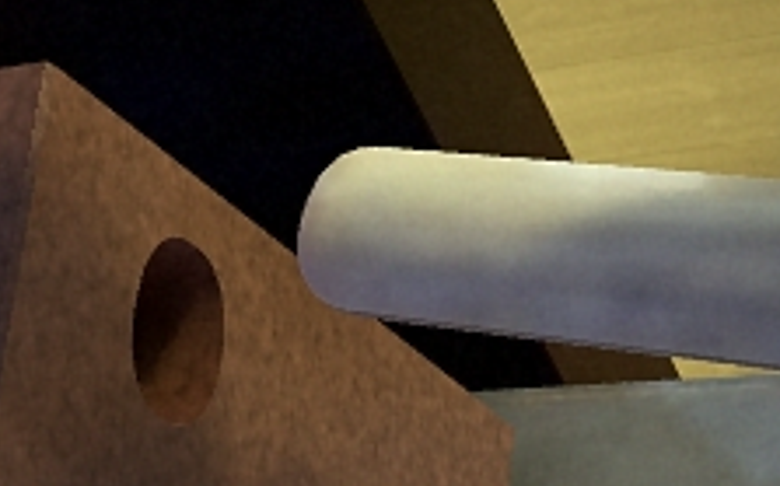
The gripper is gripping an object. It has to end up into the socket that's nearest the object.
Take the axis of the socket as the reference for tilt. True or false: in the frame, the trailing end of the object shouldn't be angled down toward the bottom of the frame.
True

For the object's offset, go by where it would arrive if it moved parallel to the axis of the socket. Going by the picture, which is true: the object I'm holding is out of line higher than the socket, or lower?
higher

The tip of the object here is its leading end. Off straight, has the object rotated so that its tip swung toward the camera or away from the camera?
Away from the camera

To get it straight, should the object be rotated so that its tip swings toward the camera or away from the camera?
Toward the camera

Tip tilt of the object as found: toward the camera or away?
As found, the tip is tilted 4° away from the camera.

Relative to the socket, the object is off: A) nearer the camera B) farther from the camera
B

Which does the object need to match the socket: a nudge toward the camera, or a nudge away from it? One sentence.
It needs a nudge toward the camera.
